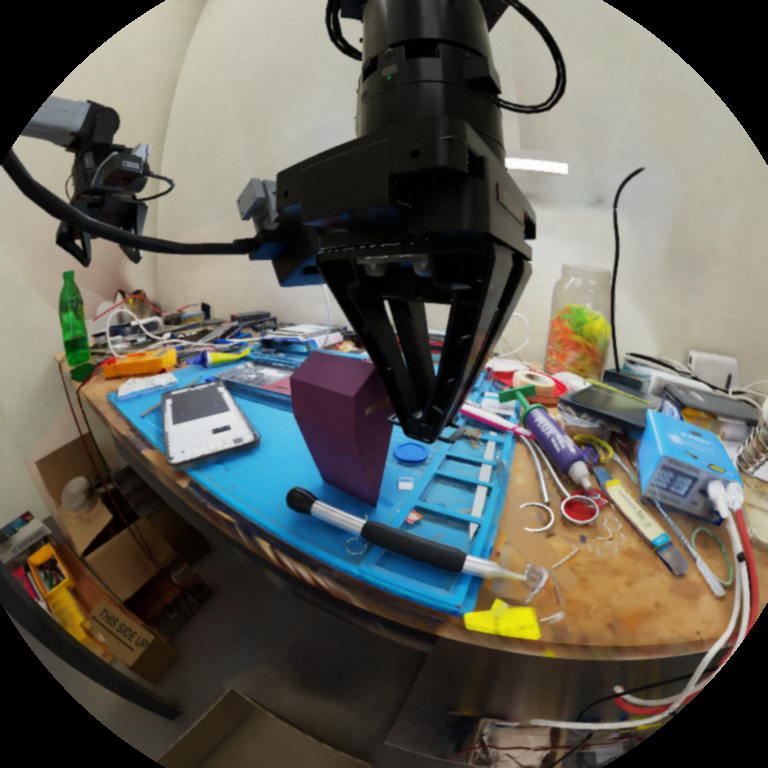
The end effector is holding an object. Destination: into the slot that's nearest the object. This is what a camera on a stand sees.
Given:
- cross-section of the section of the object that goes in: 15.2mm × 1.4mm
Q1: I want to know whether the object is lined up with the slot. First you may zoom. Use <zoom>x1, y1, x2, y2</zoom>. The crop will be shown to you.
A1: <zoom>330, 350, 460, 480</zoom>
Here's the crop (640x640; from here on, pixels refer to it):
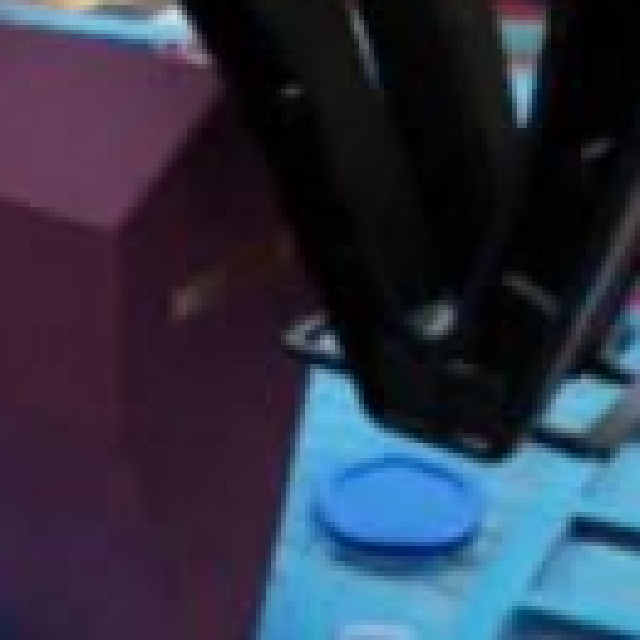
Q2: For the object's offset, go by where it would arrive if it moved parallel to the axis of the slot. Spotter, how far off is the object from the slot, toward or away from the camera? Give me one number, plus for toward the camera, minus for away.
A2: -4 mm
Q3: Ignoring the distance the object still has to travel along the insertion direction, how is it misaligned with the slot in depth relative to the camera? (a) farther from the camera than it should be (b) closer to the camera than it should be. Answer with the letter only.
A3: a
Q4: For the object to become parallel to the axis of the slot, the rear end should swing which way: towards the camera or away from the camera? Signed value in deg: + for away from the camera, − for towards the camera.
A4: +1
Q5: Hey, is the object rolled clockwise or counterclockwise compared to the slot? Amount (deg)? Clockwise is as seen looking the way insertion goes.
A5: 1° clockwise
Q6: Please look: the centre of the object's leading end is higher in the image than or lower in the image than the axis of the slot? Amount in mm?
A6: 2 mm lower
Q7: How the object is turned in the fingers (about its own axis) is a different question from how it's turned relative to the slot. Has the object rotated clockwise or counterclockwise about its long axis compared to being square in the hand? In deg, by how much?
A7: 1° clockwise
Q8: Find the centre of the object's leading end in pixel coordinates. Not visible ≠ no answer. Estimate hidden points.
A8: (319, 319)
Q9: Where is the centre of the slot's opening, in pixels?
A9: (233, 273)
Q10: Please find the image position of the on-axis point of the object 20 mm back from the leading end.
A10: (508, 380)
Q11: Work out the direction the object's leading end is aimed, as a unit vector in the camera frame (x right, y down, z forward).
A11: [-0.82, -0.22, 0.53]
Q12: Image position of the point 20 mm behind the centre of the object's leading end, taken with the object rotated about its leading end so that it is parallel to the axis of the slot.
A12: (509, 377)
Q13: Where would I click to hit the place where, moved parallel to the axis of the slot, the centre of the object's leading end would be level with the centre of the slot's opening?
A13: (249, 298)
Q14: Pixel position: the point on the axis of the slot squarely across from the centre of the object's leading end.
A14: (305, 295)
